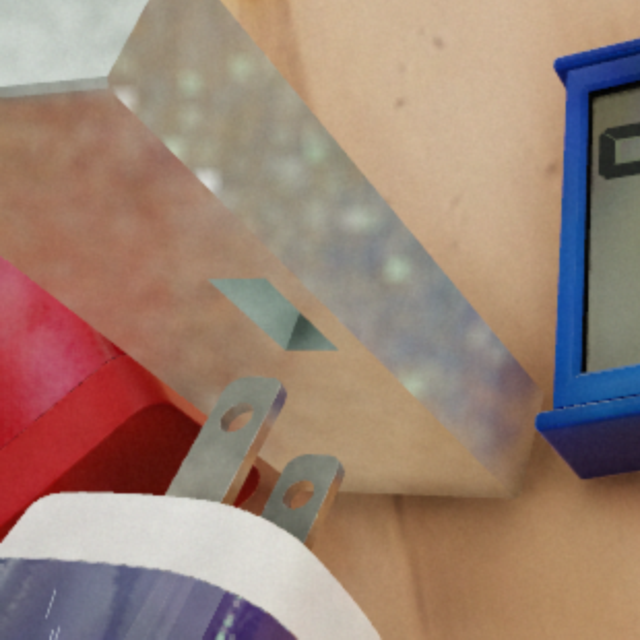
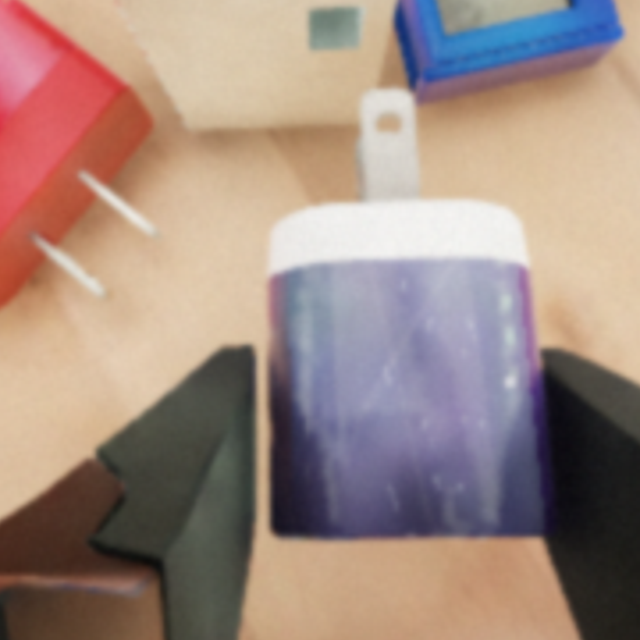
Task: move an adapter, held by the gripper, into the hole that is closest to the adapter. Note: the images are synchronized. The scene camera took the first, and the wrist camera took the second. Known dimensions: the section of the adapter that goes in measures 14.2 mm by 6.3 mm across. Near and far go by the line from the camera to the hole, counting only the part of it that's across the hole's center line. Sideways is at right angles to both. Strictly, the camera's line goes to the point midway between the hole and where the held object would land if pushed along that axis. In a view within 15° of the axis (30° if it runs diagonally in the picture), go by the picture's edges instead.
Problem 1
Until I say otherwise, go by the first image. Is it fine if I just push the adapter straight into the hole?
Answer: Not yet. Swing the adapter's tail end 6° right and 7° farther from the camera, pivoting on its leading end. Shift the adapter 5.1 mm left and 2.5 mm farther from the camera. Then push it straight in.
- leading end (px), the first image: x=292, y=420
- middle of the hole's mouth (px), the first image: x=275, y=316
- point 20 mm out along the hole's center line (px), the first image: x=203, y=502
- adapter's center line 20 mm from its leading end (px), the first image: x=195, y=613
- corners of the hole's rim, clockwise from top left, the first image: x=207, y=279, x=264, y=277, x=339, y=350, x=285, y=350
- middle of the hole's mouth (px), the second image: x=335, y=29
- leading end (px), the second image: x=382, y=113
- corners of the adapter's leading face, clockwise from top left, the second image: x=360, y=88, x=412, y=86, x=400, y=135, x=355, y=136
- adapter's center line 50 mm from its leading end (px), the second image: x=406, y=525
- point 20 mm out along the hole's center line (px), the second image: x=341, y=183
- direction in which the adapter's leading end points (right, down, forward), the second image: [-0.01, -0.95, 0.30]
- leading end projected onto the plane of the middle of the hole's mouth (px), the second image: x=378, y=31
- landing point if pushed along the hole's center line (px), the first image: x=327, y=322
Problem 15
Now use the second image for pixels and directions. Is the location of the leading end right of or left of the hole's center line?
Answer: right
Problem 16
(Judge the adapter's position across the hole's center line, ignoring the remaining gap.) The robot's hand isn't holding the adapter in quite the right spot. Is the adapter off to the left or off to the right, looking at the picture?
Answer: It's off to the right.
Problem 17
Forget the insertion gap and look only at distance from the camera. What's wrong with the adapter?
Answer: Too far from the camera.
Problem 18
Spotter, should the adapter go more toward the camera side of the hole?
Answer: Yes
